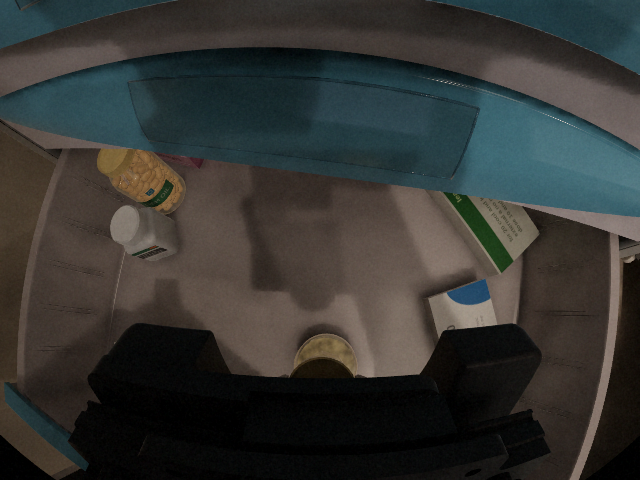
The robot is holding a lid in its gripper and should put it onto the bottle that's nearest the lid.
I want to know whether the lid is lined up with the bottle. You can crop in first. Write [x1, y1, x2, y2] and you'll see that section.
[270, 330, 380, 440]
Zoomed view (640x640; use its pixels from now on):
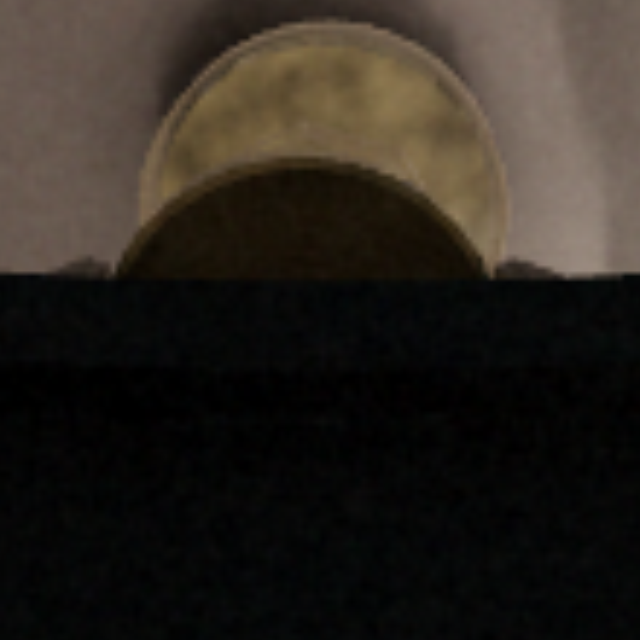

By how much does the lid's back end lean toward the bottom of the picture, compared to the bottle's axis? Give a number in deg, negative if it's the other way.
-5

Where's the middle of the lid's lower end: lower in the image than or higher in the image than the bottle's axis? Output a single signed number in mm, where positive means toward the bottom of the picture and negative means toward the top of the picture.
-0.5

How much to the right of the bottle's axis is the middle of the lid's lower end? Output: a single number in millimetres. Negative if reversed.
-0.1
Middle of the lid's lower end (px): (299, 334)
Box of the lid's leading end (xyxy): [105, 148, 492, 513]
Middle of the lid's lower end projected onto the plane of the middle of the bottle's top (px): (314, 254)
